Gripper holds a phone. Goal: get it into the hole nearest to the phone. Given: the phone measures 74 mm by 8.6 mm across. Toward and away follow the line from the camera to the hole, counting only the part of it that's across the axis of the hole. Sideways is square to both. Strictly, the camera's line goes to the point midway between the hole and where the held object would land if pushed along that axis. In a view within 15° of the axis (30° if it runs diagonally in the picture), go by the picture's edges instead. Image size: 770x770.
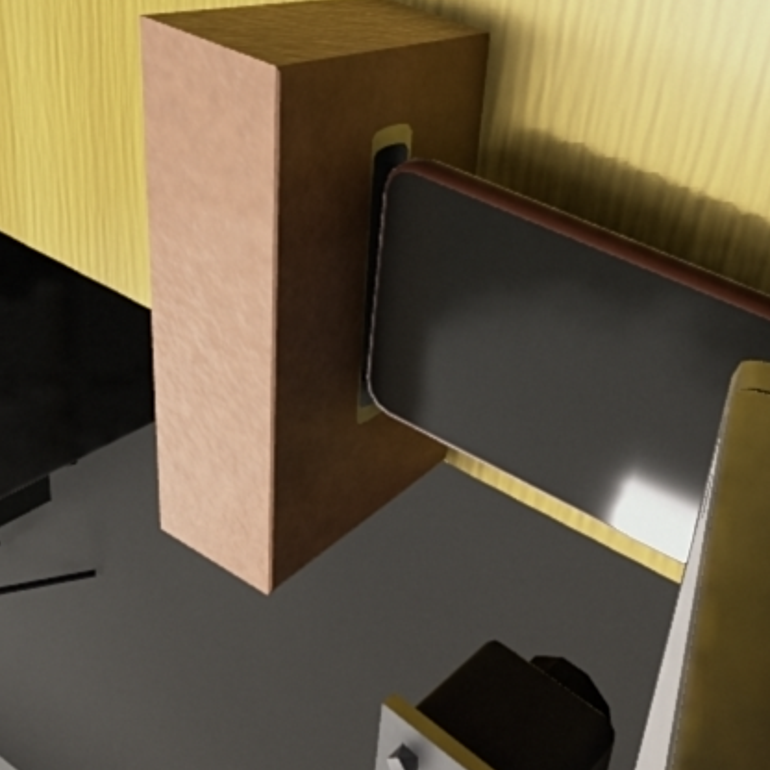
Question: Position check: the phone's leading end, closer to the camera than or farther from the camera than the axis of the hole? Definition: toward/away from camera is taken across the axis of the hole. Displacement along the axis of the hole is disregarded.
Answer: Closer
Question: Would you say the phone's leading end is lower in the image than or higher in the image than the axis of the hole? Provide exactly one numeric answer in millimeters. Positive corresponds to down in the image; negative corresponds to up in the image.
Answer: -0.1
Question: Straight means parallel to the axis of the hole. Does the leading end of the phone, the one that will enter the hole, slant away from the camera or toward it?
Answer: toward
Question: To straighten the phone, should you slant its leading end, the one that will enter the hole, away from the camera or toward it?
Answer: away
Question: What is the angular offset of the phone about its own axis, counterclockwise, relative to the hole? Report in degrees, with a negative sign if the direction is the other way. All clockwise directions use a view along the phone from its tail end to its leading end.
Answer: -0.5
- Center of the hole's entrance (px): (383, 280)
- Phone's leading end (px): (383, 280)
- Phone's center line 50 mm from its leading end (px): (545, 354)
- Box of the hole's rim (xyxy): [360, 144, 407, 407]
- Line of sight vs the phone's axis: 56.2°
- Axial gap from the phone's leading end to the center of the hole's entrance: 2.0 mm
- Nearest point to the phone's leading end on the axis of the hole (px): (389, 283)
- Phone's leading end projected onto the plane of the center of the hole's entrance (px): (377, 277)
